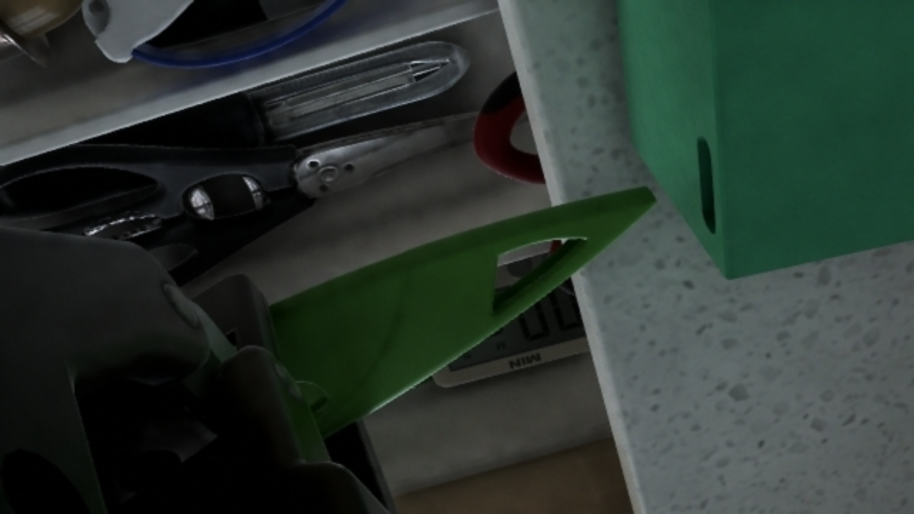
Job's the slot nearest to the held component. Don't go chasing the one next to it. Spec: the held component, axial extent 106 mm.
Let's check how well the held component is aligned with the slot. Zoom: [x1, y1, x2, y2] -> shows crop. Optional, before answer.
[390, 0, 880, 490]
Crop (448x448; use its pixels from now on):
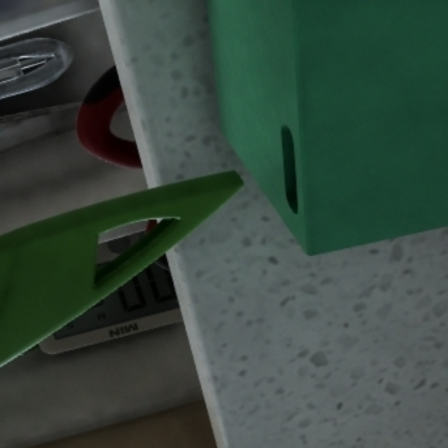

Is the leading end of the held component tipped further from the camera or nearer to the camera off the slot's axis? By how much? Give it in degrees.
3° nearer

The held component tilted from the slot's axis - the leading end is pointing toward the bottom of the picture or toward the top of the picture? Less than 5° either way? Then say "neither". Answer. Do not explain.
up

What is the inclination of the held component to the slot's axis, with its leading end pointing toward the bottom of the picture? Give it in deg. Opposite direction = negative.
-14

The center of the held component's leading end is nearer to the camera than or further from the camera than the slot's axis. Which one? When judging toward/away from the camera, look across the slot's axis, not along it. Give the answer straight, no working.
further
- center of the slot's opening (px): (289, 169)
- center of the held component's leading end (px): (240, 177)
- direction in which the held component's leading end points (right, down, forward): [0.89, -0.44, -0.09]
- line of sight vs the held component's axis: 82°
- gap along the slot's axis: 7.6 mm
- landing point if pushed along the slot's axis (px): (284, 167)
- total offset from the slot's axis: 2.7 mm
